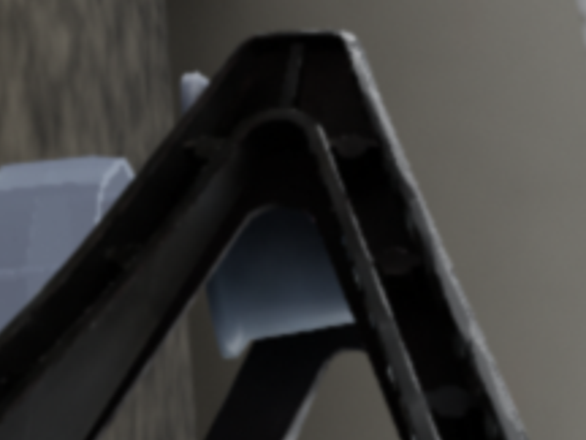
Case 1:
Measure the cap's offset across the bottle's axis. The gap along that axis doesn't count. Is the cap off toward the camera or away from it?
toward
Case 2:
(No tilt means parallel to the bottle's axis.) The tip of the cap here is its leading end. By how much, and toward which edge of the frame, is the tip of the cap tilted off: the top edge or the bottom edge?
3.9° toward the bottom edge
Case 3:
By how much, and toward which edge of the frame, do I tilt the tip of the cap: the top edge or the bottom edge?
3.9° toward the top edge
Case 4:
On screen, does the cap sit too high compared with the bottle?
Yes
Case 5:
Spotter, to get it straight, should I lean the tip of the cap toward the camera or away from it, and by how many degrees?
Away from the camera, 6.2°
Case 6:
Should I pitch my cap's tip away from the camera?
Yes.
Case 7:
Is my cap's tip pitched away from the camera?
No.
